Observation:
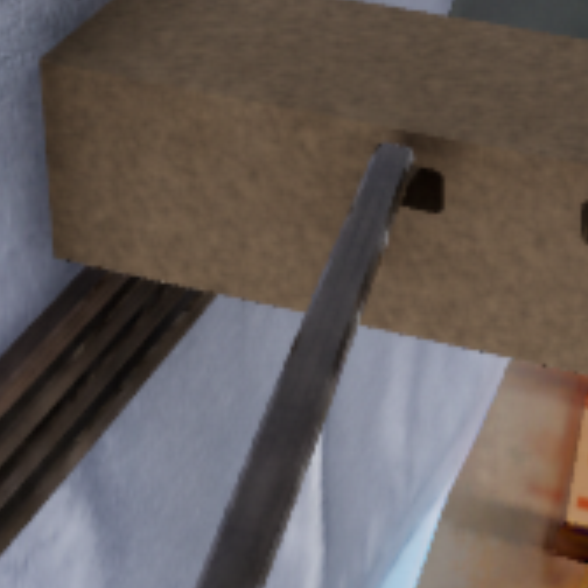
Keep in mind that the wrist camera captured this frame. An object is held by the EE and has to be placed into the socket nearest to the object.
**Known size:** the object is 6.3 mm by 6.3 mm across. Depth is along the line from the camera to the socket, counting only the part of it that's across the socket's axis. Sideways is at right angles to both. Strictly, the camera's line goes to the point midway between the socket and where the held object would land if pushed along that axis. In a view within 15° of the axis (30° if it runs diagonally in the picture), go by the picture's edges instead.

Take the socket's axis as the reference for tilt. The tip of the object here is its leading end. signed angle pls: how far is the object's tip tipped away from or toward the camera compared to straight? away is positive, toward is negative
+19.5°
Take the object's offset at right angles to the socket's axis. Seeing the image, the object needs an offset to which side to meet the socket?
The right
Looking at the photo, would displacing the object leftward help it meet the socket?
No
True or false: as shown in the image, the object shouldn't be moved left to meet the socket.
True
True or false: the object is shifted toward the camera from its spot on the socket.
True
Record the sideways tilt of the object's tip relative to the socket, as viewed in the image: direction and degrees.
Left, 5.4°
